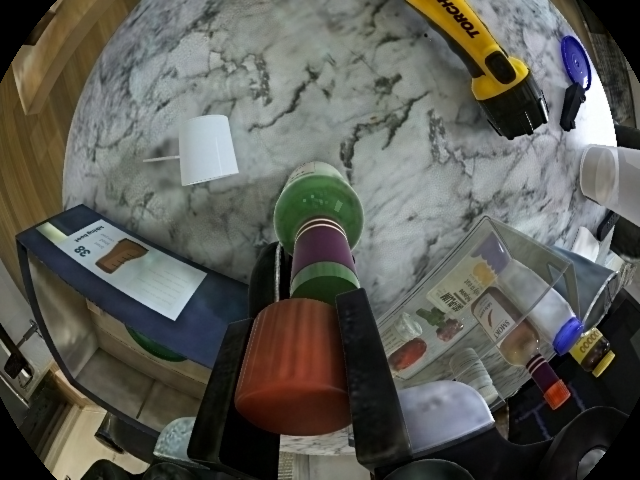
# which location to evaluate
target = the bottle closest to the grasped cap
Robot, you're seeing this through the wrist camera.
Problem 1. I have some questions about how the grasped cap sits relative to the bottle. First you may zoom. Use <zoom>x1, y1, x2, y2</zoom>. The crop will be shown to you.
<zoom>180, 210, 440, 470</zoom>
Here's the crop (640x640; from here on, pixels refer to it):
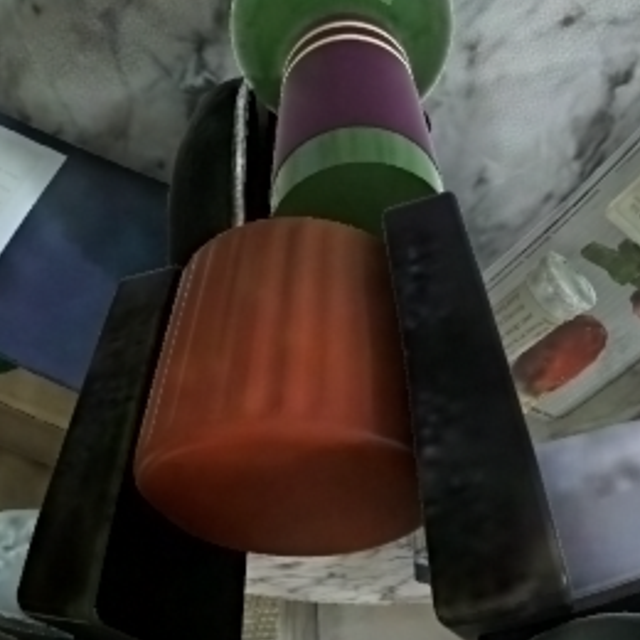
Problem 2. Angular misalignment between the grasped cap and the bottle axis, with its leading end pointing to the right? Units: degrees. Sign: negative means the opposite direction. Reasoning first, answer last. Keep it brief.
Leading end at x=299, y=309
20 mm back along its center line: x=290, y=491
If it were straight, that would be at x=294, y=488
The difference has a component of 4.3 px to the left
At about 13.33 px/mm, that's 4.3 / 13.33 = 0.3 mm
Its rear end leans asin(0.3 / 20) = 1° that way, so its leading end points to the right
So: 1
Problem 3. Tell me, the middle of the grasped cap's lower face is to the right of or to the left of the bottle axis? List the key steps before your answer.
Leading end at x=299, y=309, bottle at x=360, y=240
Gap along the axis ≈ 10.2 mm
Pushed straight on, it lands at x=302, y=245
Its miss has a component of 58.4 px to the left
Scale that way ≈ 9.0 px/mm
Offset = 58.4 / 9.0 = 6.5 mm
So: Left
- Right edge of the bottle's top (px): x=452, y=236
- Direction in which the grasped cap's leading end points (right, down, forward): [-0.02, -0.41, 0.91]
